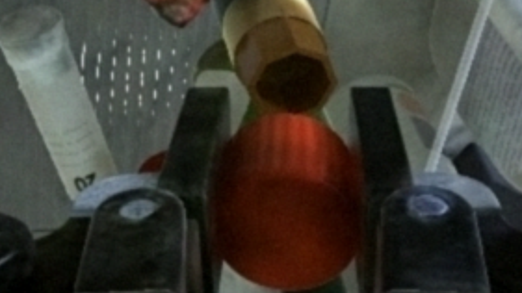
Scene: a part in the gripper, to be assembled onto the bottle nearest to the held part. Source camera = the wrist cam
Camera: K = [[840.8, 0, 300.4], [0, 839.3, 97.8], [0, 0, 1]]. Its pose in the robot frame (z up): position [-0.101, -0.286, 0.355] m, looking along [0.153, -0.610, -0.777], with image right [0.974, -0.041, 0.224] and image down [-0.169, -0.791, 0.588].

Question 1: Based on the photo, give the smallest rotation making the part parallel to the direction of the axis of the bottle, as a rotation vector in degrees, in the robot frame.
[11, 11, 0]

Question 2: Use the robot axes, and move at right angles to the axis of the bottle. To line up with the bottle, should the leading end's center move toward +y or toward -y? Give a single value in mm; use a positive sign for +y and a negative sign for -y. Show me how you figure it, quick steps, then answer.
Move to the right ≈ 6.1 mm, along [0.98, 0.21, 0.00]
Move away from the viewer ≈ 4.4 mm, along [0.21, -0.98, 0.00]
y: 6.1 × 0.21 + 4.4 × -0.98 = -3.0 mm
Answer: -3.0

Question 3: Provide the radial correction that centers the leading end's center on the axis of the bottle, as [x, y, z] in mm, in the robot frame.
[6.8, -3.0, 0.0]

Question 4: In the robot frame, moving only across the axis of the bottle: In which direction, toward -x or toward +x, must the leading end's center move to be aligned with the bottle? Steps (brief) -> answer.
Move to the right ≈ 6.1 mm, along [0.98, 0.21, 0.00]
Move away from the viewer ≈ 4.4 mm, along [0.21, -0.98, 0.00]
x: 6.1 × 0.98 + 4.4 × 0.21 = 6.9 mm
Answer: +x

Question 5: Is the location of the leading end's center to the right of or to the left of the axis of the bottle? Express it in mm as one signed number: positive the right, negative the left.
-6.1

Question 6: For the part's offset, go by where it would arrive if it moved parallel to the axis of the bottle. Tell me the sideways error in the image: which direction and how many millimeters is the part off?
Left, 6.1 mm

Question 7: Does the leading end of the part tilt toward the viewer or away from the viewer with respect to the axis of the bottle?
Away

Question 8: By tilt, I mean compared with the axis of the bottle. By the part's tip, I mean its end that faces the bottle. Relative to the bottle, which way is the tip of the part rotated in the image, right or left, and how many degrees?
Right, 9 degrees

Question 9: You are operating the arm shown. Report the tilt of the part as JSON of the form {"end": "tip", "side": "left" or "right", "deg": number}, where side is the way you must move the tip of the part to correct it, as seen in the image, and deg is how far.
{"end": "tip", "side": "left", "deg": 9}

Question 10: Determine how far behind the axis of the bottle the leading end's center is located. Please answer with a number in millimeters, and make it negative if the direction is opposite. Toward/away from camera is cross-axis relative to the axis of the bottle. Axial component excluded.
-4.4
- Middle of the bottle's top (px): [292, 86]
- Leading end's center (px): [287, 170]
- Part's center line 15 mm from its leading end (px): [288, 220]
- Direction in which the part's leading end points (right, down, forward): [-0.02, -0.45, 0.89]

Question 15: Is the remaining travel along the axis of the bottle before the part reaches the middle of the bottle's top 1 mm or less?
No
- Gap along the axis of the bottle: 27.5 mm
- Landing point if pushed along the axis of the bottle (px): [258, 79]
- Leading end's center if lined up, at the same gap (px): [326, 176]
